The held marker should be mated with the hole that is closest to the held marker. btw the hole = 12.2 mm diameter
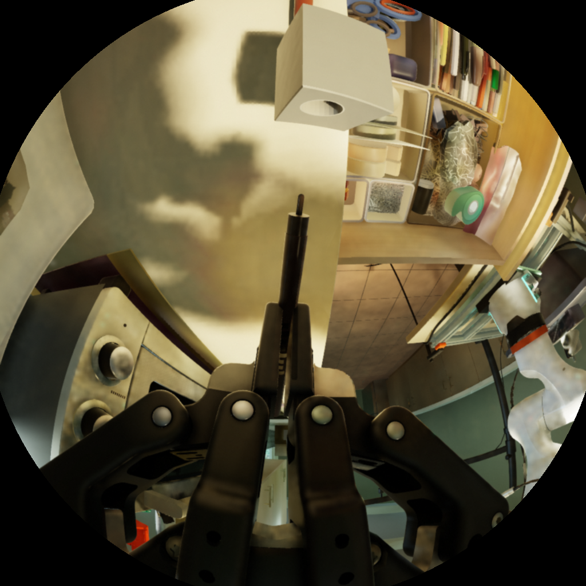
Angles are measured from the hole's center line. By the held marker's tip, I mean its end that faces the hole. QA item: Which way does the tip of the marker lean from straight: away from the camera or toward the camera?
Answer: The tip leans 5.8° toward the camera.
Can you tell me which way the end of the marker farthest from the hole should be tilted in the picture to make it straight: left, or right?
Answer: Right
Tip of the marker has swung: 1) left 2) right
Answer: 2
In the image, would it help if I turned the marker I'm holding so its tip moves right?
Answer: No
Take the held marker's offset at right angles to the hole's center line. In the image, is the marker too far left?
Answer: Yes
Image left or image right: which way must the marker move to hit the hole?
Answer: Image right
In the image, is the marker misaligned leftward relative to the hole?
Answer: Yes
